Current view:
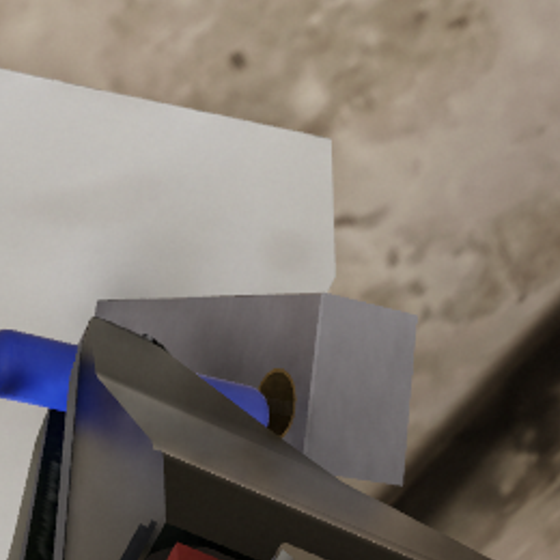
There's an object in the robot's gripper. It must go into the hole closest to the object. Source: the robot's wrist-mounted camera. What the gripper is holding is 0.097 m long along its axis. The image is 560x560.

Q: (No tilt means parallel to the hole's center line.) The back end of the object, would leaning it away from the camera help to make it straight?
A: Yes
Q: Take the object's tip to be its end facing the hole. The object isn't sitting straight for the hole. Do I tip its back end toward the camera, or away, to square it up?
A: Away
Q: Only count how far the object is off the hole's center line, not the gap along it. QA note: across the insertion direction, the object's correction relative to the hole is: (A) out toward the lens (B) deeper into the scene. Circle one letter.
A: B
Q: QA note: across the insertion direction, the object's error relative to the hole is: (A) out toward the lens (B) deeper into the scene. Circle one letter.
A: A
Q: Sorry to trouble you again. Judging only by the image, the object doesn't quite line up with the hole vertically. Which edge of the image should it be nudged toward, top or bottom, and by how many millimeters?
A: Top, 3 mm
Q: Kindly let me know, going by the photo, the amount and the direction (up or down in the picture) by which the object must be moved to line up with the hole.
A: Up, 3 mm
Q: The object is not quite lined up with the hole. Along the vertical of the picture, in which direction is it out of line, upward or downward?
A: Downward
